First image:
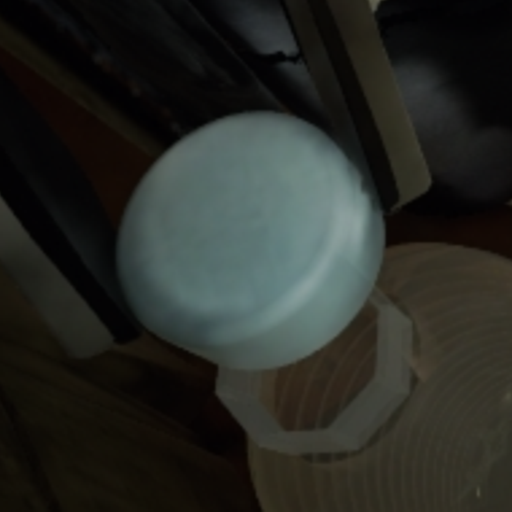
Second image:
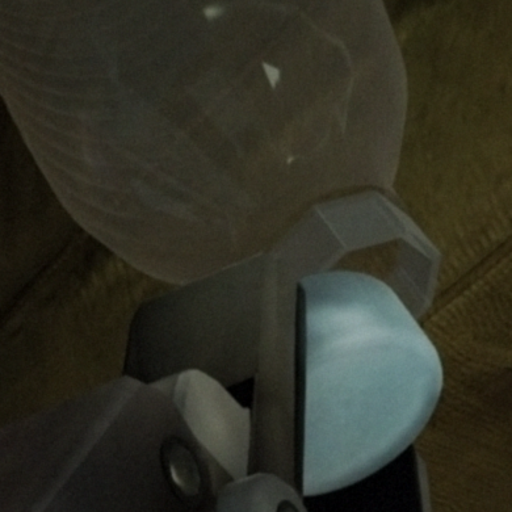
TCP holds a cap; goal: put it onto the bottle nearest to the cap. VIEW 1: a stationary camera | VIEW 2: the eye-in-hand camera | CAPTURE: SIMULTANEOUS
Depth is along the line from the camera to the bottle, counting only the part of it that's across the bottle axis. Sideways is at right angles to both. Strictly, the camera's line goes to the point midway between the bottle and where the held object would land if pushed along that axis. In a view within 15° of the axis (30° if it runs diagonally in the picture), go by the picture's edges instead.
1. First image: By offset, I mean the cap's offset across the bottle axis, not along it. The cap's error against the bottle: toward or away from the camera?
Away
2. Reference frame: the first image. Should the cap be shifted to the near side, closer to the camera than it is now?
Yes
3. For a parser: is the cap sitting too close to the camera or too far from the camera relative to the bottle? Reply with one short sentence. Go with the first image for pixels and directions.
It is too far from the camera.
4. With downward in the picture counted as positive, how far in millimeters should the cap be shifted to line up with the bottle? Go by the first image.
+8 mm
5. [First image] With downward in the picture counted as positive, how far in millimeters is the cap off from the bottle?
-8 mm
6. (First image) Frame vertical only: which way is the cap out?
Toward the top
